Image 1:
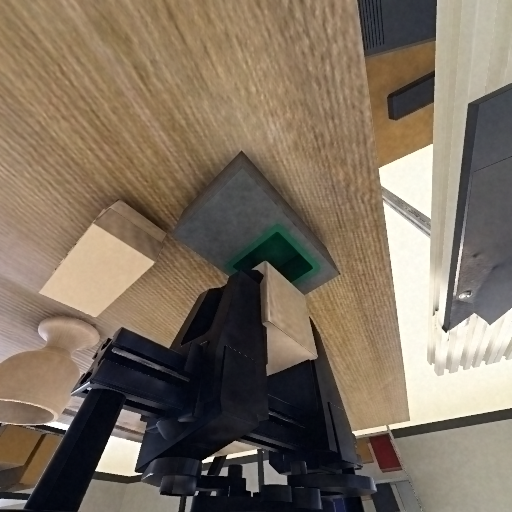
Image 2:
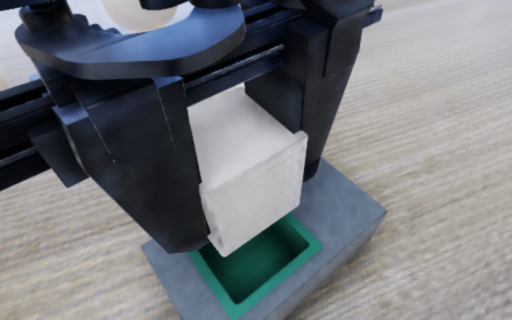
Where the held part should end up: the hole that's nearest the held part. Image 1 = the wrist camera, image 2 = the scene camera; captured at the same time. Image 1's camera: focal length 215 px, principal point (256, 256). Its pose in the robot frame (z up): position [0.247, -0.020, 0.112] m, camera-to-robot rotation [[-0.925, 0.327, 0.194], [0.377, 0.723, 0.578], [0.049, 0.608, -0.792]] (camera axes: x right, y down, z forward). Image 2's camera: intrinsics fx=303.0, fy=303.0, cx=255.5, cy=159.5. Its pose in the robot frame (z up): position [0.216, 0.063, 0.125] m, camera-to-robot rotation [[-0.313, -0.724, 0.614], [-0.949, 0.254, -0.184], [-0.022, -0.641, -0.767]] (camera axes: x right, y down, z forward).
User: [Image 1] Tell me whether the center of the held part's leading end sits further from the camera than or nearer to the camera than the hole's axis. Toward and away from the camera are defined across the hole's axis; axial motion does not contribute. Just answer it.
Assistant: further

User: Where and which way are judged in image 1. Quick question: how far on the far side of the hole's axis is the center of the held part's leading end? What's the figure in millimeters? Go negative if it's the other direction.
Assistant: 2.7

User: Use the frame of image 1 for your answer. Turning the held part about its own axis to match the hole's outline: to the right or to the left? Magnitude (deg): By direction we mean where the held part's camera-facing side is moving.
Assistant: 0 degrees

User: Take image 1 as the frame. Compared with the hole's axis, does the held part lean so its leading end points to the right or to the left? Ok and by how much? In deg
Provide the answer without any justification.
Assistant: 4 degrees right
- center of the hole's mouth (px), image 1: (273, 267)
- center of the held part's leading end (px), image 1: (262, 293)
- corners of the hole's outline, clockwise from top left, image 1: (231, 266), (277, 231), (314, 268), (270, 295)
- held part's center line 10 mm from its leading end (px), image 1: (262, 310)
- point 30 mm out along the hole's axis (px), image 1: (281, 314)
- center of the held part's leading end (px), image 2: (236, 199)
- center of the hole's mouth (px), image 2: (247, 239)
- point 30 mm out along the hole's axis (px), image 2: (242, 191)
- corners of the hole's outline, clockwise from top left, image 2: (186, 234), (256, 188), (310, 245), (236, 306)
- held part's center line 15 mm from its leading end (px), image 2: (232, 168)
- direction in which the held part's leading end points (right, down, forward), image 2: [0.02, 0.69, 0.73]
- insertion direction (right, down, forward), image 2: [0.02, 0.64, 0.77]
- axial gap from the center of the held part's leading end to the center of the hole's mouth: 14.8 mm
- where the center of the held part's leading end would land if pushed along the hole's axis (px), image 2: (239, 221)
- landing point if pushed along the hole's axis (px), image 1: (260, 272)

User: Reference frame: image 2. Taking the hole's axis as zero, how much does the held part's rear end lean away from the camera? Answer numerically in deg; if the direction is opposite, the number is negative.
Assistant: 4

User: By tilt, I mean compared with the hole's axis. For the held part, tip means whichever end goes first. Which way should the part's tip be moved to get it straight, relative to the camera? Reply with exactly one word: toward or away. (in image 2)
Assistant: away

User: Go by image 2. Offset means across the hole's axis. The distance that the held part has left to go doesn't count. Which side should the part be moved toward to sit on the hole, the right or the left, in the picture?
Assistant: right
